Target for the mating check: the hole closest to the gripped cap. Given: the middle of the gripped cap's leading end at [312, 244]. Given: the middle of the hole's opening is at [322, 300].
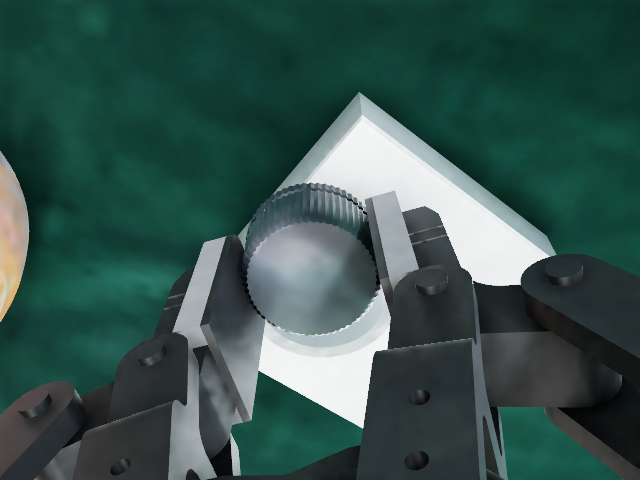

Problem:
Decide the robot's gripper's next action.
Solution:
Swing the gripped cap's rear end 7° away from the camera, pivoting on its leading end. Shift the gripped cap 2 mm right and 19 mm away from the camera. Then guide it straight in.
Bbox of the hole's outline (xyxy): [259, 248, 384, 347]
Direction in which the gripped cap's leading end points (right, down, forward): [0.00, -0.44, 0.90]
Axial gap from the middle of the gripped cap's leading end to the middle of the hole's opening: 4 mm
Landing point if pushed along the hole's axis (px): [312, 235]
